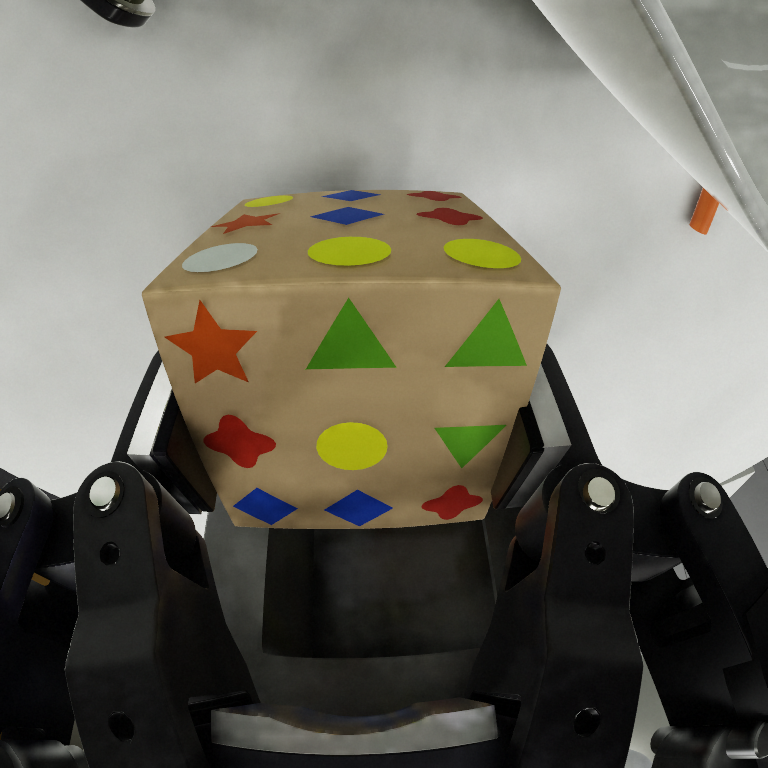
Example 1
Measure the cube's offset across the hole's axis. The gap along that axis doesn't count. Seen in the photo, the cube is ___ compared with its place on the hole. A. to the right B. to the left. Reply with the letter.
A
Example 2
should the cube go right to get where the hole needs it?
no
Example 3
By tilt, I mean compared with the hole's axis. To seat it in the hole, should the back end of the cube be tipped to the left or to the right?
left
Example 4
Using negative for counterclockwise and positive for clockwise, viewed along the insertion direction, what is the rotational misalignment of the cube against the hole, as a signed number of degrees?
-2.0°
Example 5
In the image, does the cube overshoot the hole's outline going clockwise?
No.
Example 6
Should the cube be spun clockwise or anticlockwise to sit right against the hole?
clockwise
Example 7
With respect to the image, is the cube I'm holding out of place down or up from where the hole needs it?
up
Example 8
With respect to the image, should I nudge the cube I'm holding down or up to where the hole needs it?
down
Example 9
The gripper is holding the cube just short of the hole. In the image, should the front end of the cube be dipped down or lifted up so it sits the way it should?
up
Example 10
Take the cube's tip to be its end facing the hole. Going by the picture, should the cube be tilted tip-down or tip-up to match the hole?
tip-up
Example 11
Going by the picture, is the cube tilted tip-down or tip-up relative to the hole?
tip-down
